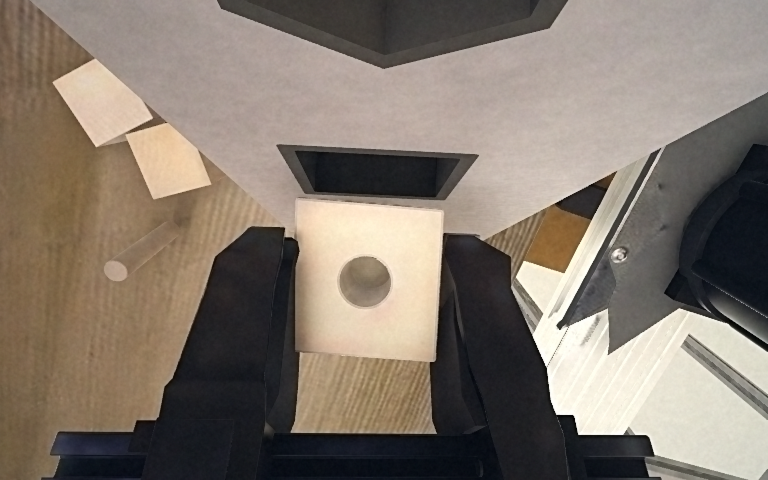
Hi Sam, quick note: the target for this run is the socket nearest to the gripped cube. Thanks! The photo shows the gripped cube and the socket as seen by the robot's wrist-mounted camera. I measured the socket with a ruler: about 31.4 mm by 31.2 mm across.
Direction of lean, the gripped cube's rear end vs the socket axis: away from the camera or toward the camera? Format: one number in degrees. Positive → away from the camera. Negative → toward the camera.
+13
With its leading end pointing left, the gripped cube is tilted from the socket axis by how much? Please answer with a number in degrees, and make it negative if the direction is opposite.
-1
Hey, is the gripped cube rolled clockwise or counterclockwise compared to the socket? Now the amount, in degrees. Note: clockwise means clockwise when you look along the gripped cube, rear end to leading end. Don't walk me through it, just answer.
counterclockwise, 4 degrees
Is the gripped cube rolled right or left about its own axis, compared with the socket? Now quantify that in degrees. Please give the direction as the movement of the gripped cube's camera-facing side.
left, 4 degrees
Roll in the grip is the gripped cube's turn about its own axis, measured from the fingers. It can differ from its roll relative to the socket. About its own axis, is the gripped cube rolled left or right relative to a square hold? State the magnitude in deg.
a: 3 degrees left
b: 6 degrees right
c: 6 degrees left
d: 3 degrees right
c
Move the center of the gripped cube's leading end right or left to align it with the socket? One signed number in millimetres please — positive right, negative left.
+0.2
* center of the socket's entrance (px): [376, 177]
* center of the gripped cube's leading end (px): [374, 201]
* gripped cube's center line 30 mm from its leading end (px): [366, 333]
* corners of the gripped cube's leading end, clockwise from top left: [294, 196], [322, 198], [433, 205], [445, 206]
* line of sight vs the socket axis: 74 degrees
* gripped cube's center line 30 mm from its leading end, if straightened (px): [368, 340]
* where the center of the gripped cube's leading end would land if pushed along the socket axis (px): [375, 177]
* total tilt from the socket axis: 13 degrees
